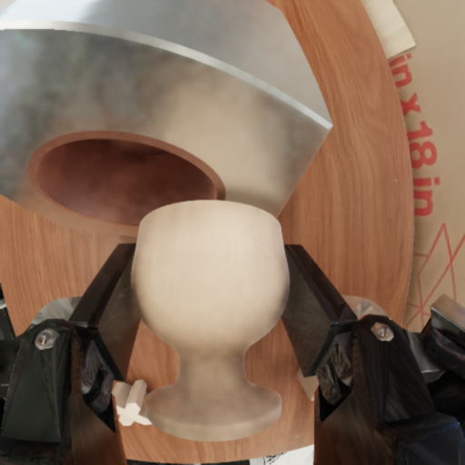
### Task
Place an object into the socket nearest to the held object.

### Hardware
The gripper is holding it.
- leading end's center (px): [210, 233]
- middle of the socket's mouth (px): [123, 196]
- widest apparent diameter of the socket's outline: 182 px
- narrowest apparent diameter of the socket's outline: 82 px
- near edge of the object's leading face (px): [228, 199]
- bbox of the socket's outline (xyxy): [35, 138, 216, 224]
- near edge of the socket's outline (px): [103, 138]
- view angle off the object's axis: 69.0°
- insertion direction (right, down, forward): [-0.02, -0.96, 0.26]
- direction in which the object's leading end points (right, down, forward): [-0.03, -0.93, 0.36]
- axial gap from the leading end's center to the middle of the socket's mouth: 0.4 cm
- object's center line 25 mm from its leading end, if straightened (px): [210, 310]
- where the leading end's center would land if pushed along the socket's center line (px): [210, 220]
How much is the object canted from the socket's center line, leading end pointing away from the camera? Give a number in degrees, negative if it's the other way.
5.8
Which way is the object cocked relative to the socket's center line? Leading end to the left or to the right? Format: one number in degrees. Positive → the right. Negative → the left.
1.1
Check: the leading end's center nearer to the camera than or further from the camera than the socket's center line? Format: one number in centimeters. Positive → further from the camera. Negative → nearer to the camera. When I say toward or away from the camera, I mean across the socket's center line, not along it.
1.5
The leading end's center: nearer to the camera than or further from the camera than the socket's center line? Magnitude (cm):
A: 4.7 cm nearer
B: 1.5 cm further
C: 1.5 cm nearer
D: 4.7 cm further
B
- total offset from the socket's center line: 3.0 cm
